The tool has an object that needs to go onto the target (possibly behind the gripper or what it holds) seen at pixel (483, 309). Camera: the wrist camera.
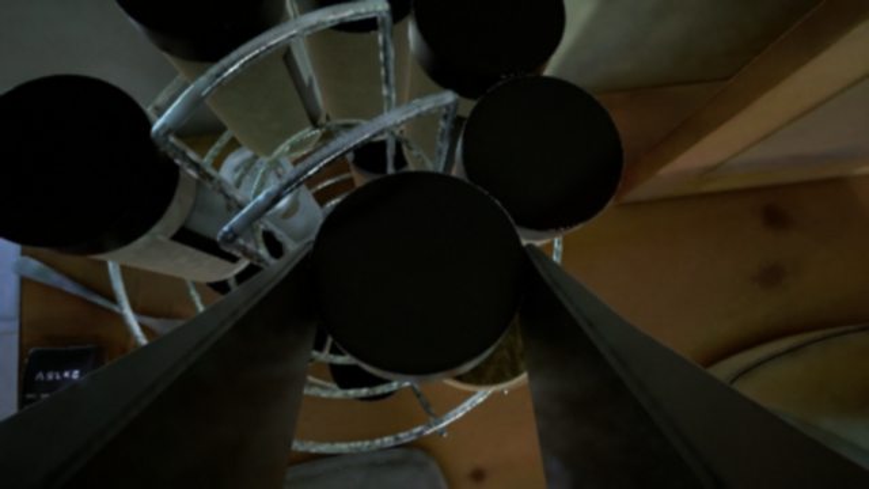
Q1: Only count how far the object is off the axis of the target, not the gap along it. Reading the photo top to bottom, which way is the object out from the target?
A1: Toward the top

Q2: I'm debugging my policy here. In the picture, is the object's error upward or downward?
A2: Upward

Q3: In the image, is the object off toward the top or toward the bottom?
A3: Top

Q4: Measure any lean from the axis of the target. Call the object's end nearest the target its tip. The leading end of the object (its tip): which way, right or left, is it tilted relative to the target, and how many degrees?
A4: Right, 4°

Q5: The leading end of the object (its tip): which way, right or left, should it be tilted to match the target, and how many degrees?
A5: Left, 4°

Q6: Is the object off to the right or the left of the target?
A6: It's off to the left.

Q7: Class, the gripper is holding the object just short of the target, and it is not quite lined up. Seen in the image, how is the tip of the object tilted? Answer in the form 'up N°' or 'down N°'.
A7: down 13°

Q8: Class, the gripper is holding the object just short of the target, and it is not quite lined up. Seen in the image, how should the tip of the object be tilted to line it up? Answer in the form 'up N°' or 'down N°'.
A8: up 13°

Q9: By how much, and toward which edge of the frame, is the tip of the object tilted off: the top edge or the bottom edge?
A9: 13° toward the bottom edge
